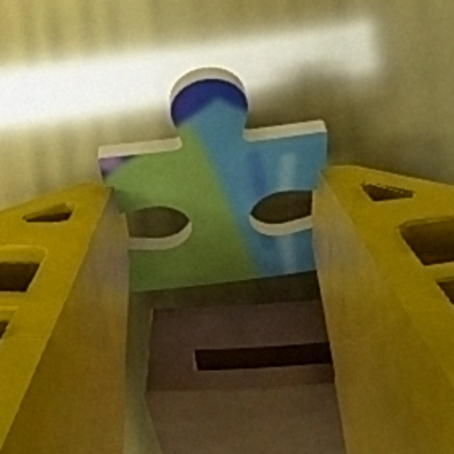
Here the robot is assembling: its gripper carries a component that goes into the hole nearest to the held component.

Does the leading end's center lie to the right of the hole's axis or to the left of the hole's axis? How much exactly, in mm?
Left, 10 mm
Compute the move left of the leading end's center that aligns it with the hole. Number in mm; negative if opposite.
-10
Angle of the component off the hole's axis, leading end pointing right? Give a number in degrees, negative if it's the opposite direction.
-1
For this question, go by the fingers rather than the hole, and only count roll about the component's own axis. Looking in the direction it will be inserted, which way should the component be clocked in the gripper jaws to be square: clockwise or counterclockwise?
Clockwise
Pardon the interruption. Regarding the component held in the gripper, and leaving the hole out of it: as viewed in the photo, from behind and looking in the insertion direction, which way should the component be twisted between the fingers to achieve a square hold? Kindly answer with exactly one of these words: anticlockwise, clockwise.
clockwise
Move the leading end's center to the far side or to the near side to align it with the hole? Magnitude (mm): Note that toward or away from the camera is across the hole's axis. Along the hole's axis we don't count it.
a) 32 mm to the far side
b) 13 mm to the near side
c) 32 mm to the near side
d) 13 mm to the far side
b
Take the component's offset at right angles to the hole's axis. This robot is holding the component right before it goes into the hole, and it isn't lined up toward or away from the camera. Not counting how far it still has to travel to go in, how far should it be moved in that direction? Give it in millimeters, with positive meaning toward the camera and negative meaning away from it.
+13 mm
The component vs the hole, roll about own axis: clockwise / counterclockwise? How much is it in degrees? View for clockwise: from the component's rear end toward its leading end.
Counterclockwise, 6°
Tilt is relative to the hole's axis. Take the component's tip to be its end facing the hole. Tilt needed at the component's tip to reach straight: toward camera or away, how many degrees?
Toward, 5°
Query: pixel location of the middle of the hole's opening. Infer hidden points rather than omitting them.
x=299, y=354
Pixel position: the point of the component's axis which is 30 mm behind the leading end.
x=211, y=135
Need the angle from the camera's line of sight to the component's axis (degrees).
34°
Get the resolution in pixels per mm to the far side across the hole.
5.8
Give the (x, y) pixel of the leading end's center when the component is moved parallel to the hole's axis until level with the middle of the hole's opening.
x=227, y=290
